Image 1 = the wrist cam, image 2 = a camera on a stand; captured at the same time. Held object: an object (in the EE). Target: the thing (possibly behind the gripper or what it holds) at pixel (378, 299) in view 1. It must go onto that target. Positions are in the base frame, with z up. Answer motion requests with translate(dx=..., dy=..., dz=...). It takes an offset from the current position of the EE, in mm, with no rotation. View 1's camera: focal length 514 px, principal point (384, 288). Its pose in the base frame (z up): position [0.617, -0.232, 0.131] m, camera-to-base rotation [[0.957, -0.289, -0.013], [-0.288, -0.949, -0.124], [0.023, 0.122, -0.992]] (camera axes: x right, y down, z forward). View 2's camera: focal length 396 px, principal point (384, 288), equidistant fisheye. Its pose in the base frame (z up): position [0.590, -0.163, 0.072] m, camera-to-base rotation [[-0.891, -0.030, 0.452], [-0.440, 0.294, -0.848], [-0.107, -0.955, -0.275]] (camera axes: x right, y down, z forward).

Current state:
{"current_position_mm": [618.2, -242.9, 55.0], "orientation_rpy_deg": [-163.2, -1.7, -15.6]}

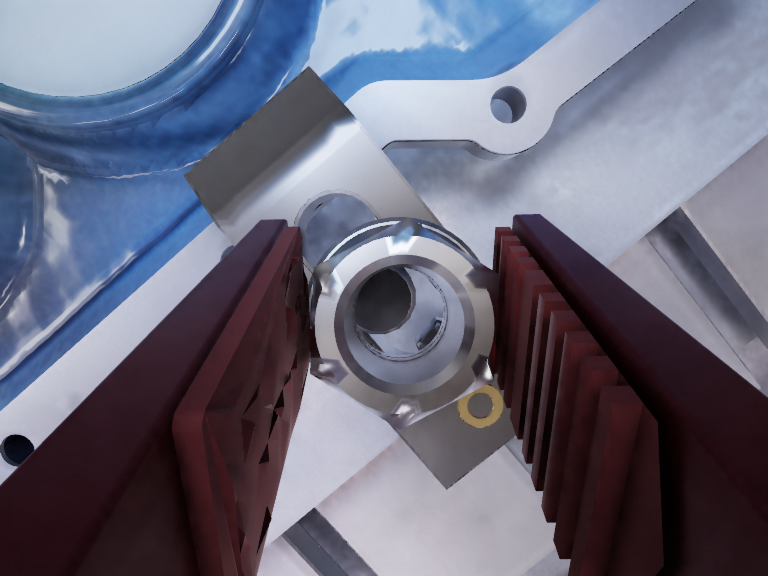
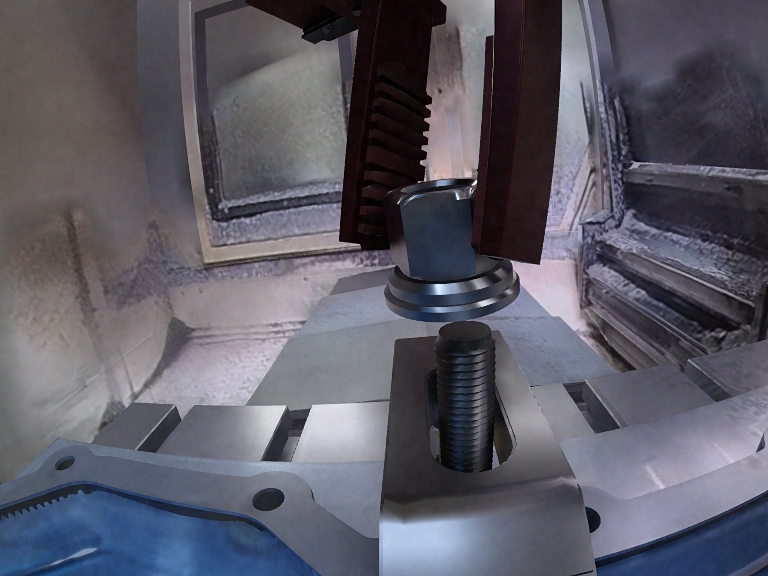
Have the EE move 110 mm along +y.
translate(dx=0.0, dy=110.0, dz=0.0)
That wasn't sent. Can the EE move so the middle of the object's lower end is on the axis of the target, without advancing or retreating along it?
translate(dx=-3.1, dy=1.7, dz=0.0)
